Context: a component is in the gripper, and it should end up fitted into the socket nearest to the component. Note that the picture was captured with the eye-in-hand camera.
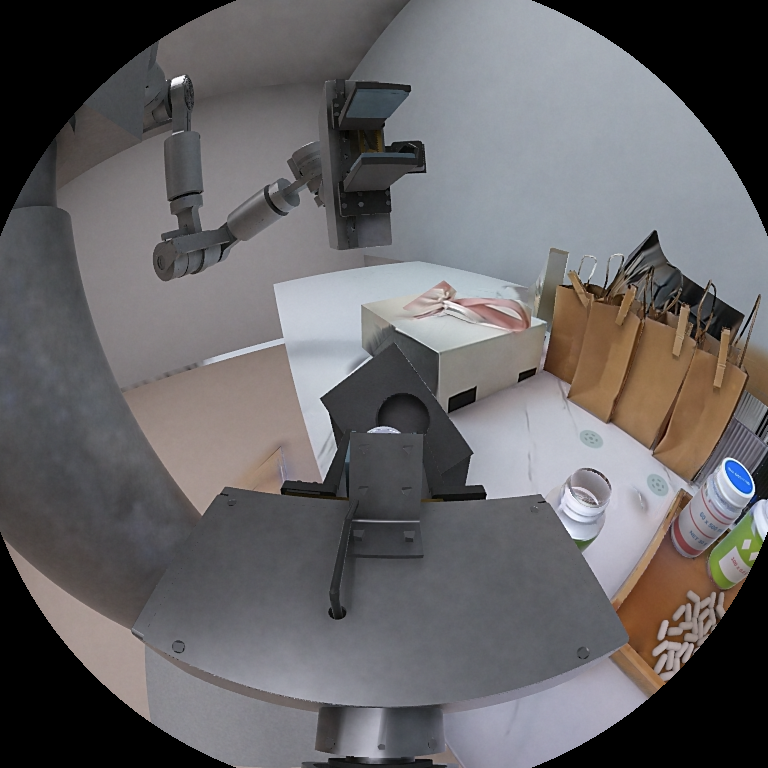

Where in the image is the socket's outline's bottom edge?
(402, 447)
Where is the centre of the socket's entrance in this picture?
(402, 420)
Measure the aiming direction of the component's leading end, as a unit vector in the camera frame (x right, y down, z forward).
[-0.01, 0.00, 1.00]
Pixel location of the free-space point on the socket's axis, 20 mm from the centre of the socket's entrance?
(398, 423)
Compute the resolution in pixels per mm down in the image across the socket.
1.4
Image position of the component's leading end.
(383, 452)
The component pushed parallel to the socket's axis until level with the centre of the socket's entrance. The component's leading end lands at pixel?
(385, 450)
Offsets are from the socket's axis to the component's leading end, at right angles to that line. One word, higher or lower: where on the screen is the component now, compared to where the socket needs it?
lower
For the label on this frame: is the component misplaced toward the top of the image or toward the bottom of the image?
Bottom
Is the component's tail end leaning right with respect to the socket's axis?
Yes
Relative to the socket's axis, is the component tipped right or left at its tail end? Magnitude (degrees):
11° right
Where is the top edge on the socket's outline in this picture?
(402, 392)
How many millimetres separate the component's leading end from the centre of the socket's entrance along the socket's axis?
Hard to tell when looking along the axis: probably 2 to 24 mm. A side view would help.
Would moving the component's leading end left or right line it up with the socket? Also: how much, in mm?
12.7 mm right
